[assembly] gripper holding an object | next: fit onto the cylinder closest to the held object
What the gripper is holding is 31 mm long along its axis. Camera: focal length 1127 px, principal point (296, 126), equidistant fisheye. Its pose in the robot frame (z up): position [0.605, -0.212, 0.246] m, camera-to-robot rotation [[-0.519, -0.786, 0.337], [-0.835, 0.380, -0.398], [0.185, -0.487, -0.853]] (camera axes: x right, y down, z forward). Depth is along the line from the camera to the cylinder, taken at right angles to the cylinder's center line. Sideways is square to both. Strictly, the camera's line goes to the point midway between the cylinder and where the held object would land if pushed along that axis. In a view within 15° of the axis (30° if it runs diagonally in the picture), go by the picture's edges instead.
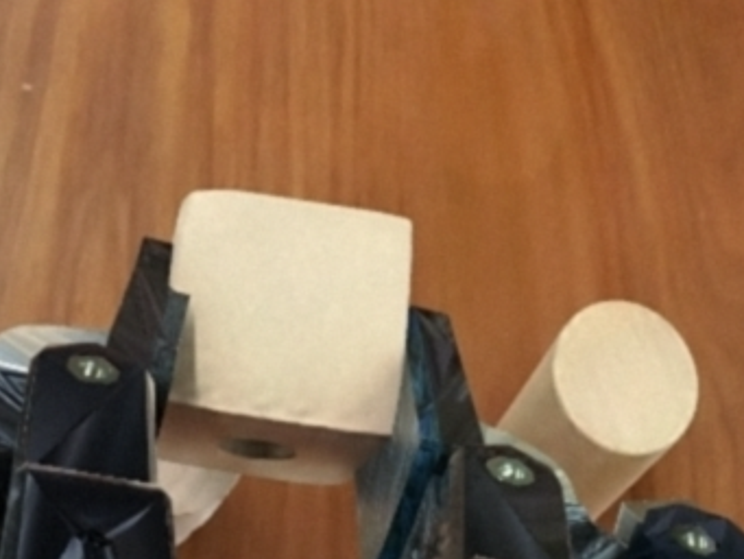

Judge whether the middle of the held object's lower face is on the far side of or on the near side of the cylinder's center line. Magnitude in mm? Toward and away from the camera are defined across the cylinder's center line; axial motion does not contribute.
3.6 mm to the far side
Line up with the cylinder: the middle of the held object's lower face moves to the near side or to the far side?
near side
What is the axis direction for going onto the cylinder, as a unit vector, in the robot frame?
[0.00, 0.00, -1.00]
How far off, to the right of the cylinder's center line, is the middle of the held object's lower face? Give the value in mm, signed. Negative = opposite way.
8.4
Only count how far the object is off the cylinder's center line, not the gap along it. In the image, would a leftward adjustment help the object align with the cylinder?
Yes
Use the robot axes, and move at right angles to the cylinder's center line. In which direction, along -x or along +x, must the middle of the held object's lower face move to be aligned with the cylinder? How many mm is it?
4.5 mm +x
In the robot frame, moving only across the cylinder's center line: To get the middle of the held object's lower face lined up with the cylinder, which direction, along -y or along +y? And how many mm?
8.0 mm +y
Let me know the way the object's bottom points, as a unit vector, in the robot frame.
[0.00, 0.01, -1.00]
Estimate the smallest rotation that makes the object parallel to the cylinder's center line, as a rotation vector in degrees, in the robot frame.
[-1, 0, 0]
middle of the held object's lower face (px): (251, 376)
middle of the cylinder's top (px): (167, 432)
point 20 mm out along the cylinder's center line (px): (177, 401)
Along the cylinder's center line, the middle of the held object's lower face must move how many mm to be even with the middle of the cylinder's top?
Can't tell exactly from nearly end-on: probably 24 to 45 mm. A look from the side would settle it.
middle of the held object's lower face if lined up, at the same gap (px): (186, 375)
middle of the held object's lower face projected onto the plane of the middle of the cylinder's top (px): (221, 433)
